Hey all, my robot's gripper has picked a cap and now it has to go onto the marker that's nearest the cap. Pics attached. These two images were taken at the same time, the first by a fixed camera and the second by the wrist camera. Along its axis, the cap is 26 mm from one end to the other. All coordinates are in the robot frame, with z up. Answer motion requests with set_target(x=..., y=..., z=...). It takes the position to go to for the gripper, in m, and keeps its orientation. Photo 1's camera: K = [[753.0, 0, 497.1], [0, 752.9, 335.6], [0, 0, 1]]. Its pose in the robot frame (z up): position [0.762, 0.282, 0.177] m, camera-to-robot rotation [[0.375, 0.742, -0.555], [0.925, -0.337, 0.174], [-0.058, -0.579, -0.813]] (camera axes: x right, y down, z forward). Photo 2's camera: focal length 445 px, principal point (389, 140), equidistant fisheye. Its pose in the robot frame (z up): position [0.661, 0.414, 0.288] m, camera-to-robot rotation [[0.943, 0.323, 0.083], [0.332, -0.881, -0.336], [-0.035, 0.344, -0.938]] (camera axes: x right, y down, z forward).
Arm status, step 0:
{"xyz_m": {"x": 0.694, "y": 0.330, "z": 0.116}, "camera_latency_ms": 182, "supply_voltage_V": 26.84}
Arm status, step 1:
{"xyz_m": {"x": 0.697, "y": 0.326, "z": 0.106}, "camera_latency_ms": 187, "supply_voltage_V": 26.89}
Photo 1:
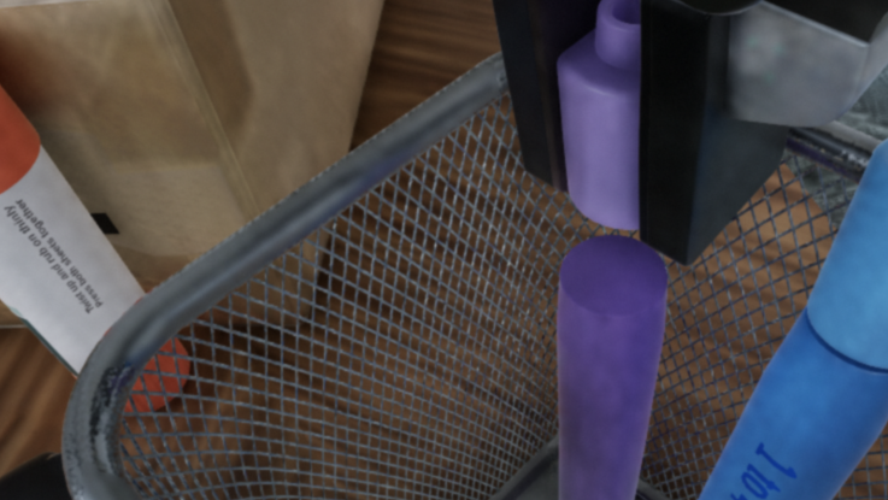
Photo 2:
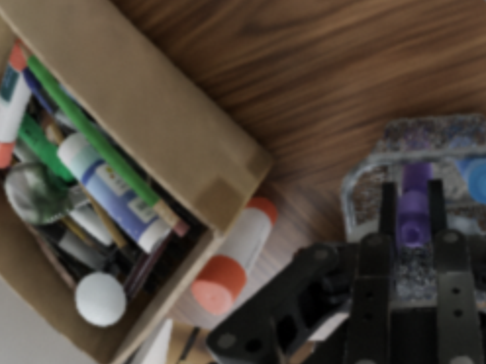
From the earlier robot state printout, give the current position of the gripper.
{"x": 0.697, "y": 0.326, "z": 0.106}
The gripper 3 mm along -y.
set_target(x=0.697, y=0.323, z=0.106)
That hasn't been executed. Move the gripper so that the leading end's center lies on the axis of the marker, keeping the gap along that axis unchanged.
set_target(x=0.700, y=0.323, z=0.106)
